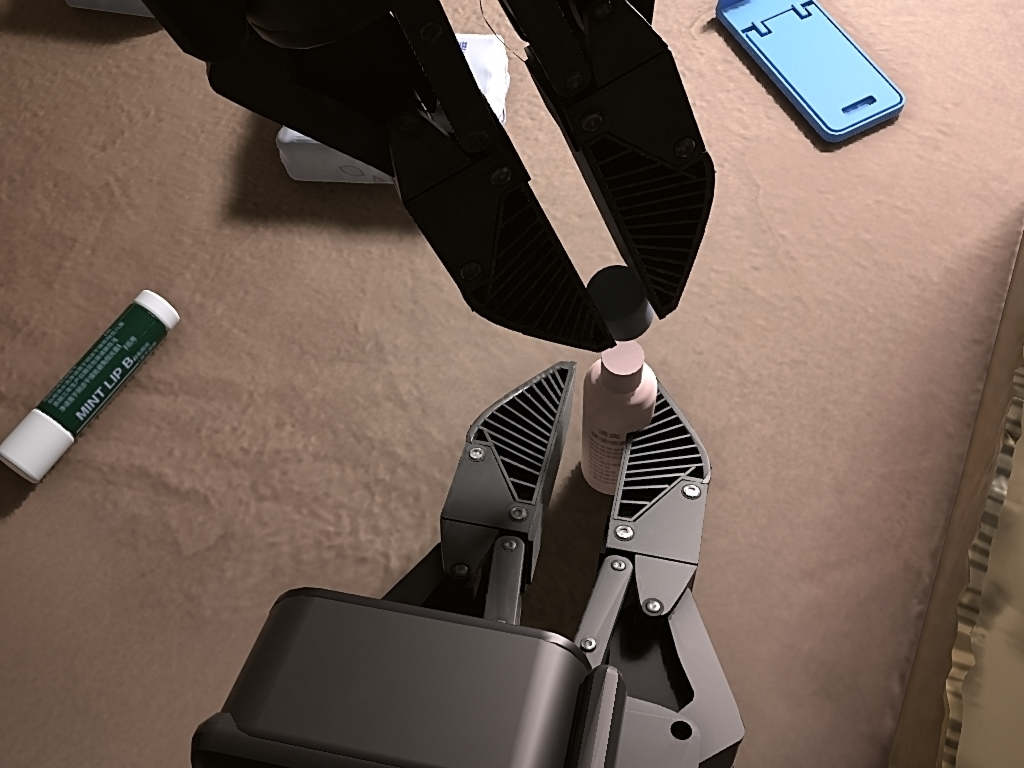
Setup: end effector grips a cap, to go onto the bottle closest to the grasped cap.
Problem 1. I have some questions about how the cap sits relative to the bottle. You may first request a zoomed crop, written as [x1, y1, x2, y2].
[560, 260, 730, 430]
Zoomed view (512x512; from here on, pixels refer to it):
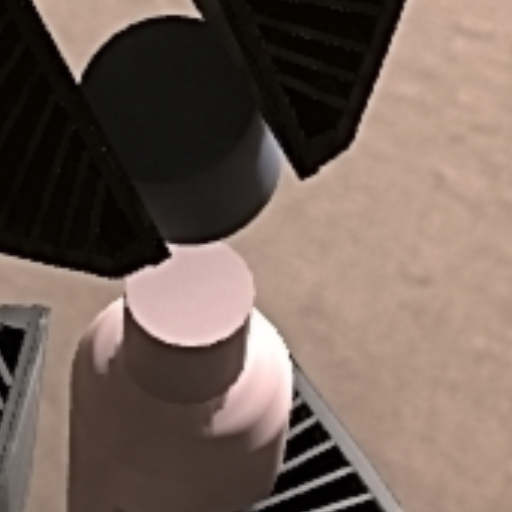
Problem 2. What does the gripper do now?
Tilt the cap's upper end 12.6° right and 7.8° farther from the camera, pivoting on its bottom. Move the cap 0.004 m closer to the camera. Then guide it straight on.
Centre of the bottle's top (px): [189, 289]
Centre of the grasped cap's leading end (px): [196, 169]
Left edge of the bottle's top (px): [124, 284]
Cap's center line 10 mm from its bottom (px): [174, 119]
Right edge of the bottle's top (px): [255, 294]
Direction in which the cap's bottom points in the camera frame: [0.27, 0.36, 0.89]
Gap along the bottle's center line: 0.014 m
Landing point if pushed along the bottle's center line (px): [190, 253]
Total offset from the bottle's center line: 0.004 m
